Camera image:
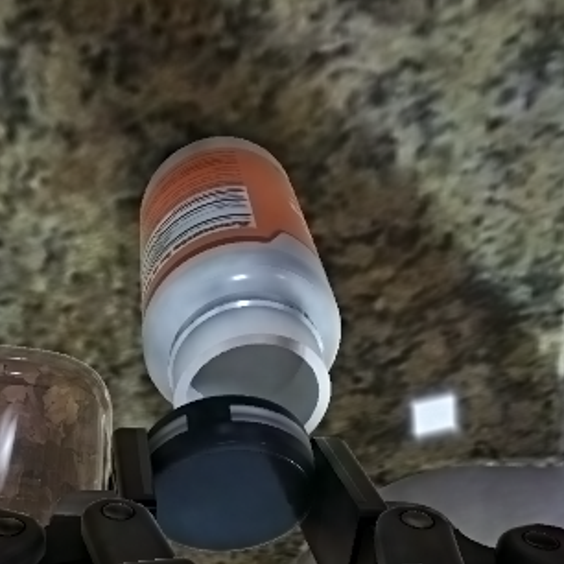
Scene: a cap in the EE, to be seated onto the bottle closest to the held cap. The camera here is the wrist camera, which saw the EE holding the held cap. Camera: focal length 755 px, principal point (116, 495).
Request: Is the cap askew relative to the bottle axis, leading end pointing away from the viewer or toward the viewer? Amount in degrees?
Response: toward, 7°
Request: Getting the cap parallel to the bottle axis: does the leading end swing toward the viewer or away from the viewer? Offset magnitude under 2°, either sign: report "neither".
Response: away
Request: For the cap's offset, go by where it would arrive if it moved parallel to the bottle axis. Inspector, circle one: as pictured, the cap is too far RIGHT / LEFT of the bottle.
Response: Left
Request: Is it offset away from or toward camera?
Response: Away
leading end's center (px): (223, 455)
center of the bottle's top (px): (251, 400)
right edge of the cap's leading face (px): (309, 442)
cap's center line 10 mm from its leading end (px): (227, 489)
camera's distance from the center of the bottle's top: 18.1 cm
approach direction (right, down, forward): [0.01, -0.69, 0.72]
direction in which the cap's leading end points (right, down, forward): [0.00, -0.77, 0.64]
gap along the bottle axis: 12 mm
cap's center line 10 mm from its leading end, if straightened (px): (227, 485)
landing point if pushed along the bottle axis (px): (218, 423)
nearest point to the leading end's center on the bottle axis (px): (257, 432)
